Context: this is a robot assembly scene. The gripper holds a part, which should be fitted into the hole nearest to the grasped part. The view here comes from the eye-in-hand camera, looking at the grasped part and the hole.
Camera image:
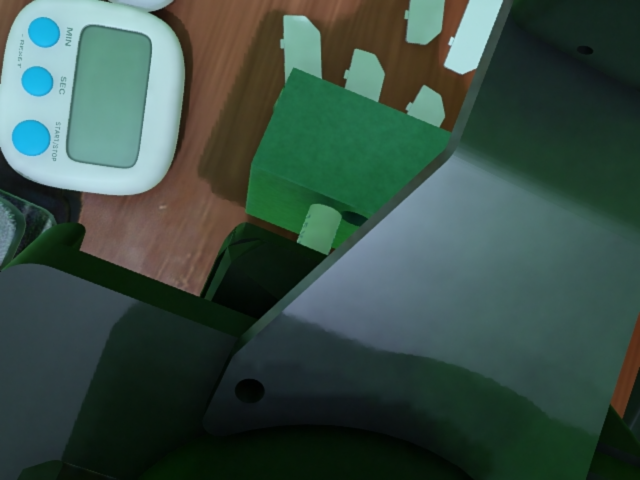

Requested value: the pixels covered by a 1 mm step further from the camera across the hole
1.1
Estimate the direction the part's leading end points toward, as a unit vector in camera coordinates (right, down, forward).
[0.33, -0.89, 0.31]
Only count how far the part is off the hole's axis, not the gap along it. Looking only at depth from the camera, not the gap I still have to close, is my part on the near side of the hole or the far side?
It's on the near side.
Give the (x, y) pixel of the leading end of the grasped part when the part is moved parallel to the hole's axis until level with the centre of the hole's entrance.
(329, 203)
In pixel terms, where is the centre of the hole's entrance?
(355, 219)
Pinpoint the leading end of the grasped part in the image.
(326, 210)
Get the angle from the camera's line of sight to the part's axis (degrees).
69.4°
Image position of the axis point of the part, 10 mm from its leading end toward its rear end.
(315, 239)
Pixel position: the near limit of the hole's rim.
(358, 213)
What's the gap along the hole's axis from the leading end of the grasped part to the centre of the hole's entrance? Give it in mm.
2.7 mm
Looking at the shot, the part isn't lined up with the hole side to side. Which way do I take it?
Right
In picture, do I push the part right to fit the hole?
Yes
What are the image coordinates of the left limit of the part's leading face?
(310, 204)
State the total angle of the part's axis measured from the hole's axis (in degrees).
0.8°
